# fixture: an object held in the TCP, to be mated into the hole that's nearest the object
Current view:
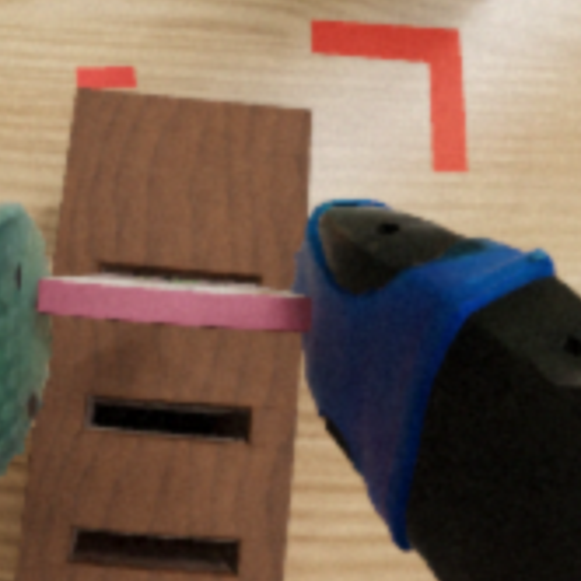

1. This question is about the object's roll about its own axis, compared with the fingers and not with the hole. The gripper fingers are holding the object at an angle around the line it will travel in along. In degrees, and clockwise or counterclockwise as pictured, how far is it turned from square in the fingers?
6 degrees, clockwise

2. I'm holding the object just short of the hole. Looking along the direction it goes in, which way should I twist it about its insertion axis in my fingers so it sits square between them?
Counterclockwise

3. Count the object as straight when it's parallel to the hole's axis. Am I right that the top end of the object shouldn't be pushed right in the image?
No

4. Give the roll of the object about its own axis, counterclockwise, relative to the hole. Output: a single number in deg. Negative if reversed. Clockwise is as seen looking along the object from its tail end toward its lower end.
1

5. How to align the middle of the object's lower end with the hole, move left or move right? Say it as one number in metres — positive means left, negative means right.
-0.0003

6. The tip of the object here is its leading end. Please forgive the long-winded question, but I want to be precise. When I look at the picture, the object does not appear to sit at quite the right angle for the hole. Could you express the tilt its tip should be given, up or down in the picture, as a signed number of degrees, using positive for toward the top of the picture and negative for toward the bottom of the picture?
-10°

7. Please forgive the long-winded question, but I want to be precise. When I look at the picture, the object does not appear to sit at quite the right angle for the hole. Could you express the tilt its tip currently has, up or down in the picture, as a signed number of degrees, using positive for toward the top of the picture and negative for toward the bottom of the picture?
+10°
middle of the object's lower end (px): (178, 288)
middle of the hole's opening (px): (179, 288)
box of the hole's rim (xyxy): [96, 262, 260, 312]
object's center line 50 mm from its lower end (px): (176, 298)
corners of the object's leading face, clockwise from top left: (106, 273), (251, 283), (249, 301), (104, 291)
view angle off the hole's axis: 10 degrees

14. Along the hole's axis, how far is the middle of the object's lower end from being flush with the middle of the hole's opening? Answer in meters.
Unclear when looking along the axis: probably 0.0000 to 0.0160 m. A look from the side would help.
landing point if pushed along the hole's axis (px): (177, 289)
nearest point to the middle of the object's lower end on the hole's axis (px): (179, 286)
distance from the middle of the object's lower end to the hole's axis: 0.0004 m
